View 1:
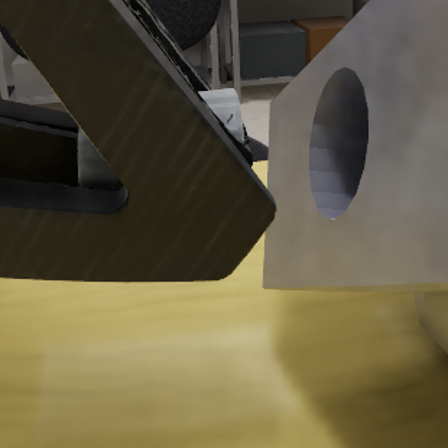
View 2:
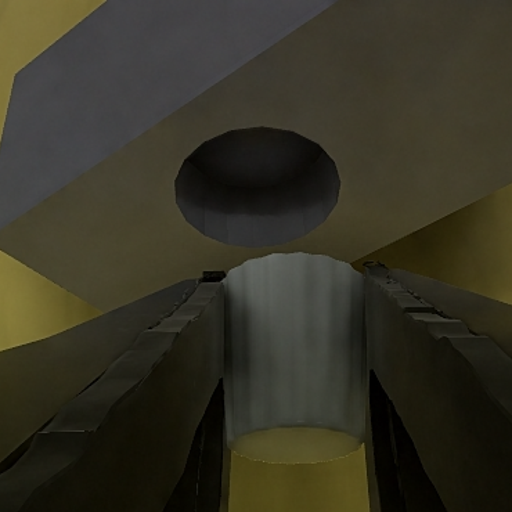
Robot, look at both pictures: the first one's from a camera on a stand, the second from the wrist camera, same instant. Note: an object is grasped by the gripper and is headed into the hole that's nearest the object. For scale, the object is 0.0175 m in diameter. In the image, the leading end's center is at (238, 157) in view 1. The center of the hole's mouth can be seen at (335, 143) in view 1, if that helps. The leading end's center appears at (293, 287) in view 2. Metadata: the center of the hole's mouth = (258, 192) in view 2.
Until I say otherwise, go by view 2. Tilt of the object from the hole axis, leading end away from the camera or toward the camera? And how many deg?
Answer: Toward, 10 degrees

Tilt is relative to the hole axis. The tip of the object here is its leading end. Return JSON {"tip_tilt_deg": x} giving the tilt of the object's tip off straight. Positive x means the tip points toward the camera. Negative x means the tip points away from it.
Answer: {"tip_tilt_deg": 10}

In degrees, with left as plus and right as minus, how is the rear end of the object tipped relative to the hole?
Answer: +4°

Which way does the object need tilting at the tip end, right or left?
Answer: Left

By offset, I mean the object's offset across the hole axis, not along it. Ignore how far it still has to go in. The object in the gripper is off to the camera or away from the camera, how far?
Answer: Away from the camera, 2.2 mm.
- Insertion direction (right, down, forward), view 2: [-0.07, -0.82, 0.57]
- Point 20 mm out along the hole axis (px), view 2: (266, 321)
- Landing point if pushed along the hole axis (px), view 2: (285, 203)
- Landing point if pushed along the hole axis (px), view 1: (339, 167)
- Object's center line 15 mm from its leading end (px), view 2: (294, 409)
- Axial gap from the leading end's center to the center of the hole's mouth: 13.8 mm

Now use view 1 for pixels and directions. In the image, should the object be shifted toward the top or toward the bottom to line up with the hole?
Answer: Toward the top

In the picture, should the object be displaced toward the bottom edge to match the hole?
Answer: No
